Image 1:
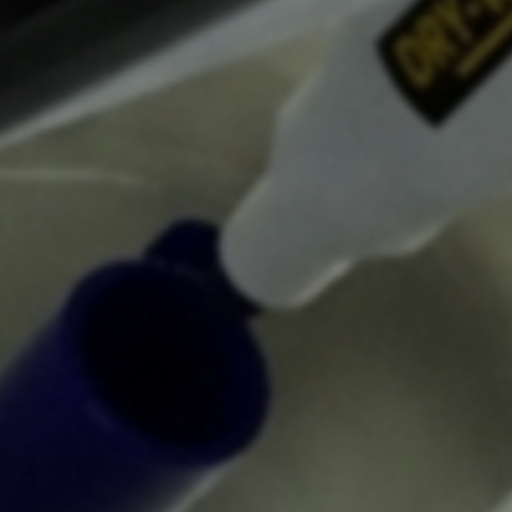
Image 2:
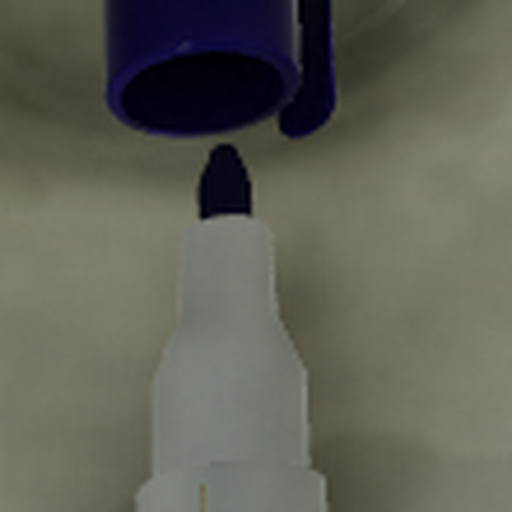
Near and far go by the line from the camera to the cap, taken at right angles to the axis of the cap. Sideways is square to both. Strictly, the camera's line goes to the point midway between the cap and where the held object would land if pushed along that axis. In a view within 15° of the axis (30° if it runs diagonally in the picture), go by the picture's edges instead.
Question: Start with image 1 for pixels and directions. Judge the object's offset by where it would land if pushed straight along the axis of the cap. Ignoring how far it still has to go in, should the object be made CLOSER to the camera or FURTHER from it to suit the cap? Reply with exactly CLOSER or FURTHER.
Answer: CLOSER
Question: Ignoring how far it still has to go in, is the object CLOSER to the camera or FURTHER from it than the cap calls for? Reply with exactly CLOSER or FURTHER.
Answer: FURTHER
